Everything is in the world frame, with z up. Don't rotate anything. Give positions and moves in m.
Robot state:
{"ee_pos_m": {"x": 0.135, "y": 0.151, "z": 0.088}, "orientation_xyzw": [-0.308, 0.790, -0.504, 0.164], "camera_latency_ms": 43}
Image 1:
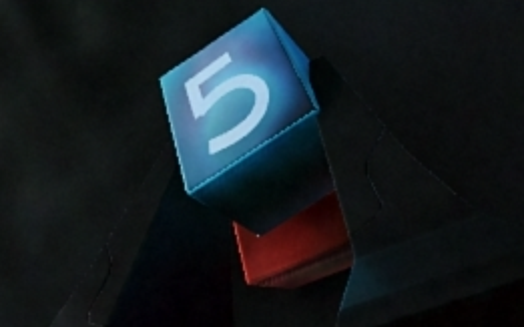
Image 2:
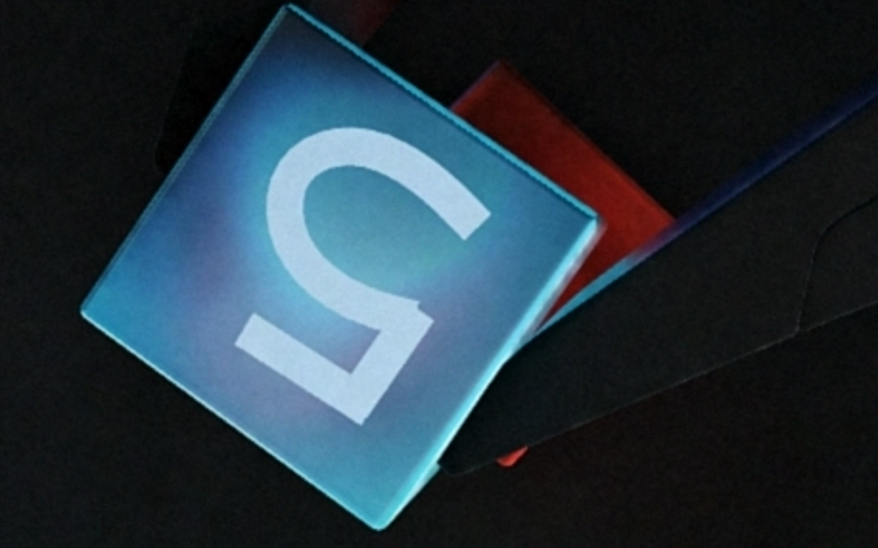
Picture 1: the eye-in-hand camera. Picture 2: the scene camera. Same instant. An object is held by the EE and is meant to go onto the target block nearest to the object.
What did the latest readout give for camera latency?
43 ms
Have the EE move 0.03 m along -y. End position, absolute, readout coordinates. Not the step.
{"x": 0.135, "y": 0.121, "z": 0.088}
